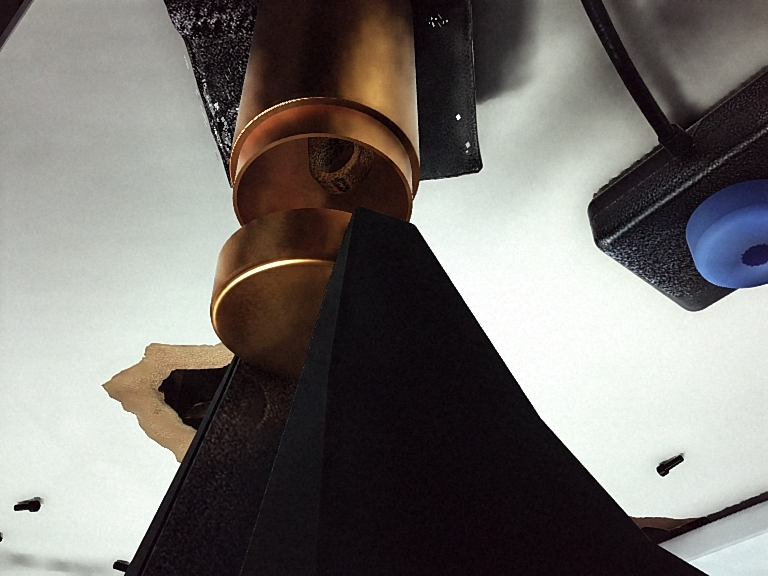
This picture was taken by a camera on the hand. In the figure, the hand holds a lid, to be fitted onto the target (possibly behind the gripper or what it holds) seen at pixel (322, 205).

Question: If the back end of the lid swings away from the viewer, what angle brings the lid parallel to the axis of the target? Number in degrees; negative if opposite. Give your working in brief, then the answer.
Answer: Leading end at x=317, y=276
10 mm back along its center line: x=314, y=325
If it were straight, that would be at x=314, y=322
The difference has a component of 2.7 px away from the viewer
At about 4.04 px/mm, that's 2.7 / 4.04 = 0.7 mm
Its back end leans asin(0.7 / 10) = 4° that way, so its leading end points toward the viewer
Answer: -4
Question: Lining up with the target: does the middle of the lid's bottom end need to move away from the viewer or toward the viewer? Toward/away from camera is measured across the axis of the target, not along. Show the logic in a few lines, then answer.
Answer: Leading end at x=317, y=276, target at x=322, y=205
Gap along the axis ≈ 10.2 mm
Pushed straight on, it lands at x=320, y=234
Its miss has a component of 28.1 px away from the viewer
Scale that way ≈ 4.25 px/mm
Offset = 28.1 / 4.25 = 6.6 mm
Answer: toward
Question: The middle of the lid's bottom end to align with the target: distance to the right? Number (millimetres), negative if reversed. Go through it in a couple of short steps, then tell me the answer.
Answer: Leading end at x=317, y=276, target at x=322, y=205
Gap along the axis ≈ 10.2 mm
Pushed straight on, it lands at x=320, y=234
Its miss has a component of 0.4 px to the left
Scale that way ≈ 5.83 px/mm
Offset = 0.4 / 5.83 = 0.1 mm
Answer: 0.1
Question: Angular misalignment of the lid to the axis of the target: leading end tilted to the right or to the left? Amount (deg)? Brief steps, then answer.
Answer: Leading end at x=317, y=276
10 mm back along its center line: x=314, y=325
If it were straight, that would be at x=314, y=322
The difference has a component of 0.3 px to the right
At about 6.3 px/mm, that's 0.3 / 6.3 = 0.0 mm
Its back end leans asin(0.0 / 10) = 0° that way
Answer: 0 degrees
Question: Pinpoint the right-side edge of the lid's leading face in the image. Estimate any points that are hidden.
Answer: x=417, y=282
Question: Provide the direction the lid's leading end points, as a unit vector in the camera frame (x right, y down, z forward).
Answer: [0.00, -0.78, 0.62]
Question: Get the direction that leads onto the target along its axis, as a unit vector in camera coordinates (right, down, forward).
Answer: [0.00, -0.74, 0.68]
